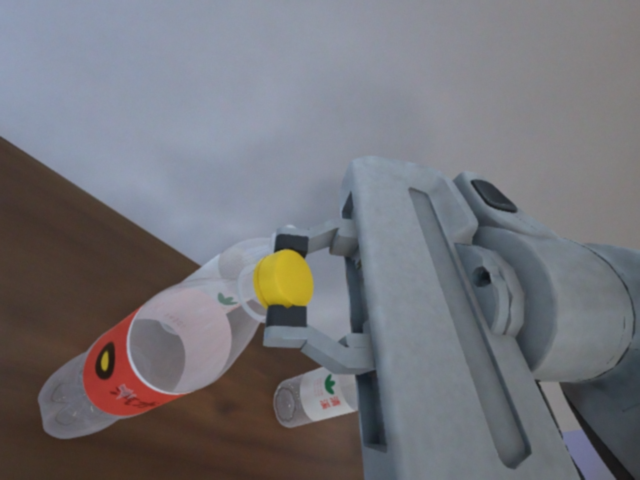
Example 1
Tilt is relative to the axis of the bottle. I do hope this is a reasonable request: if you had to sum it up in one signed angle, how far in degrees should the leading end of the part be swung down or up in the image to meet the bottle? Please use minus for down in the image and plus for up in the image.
-8°
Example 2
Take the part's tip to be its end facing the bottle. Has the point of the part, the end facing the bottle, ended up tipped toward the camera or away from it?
Away from it
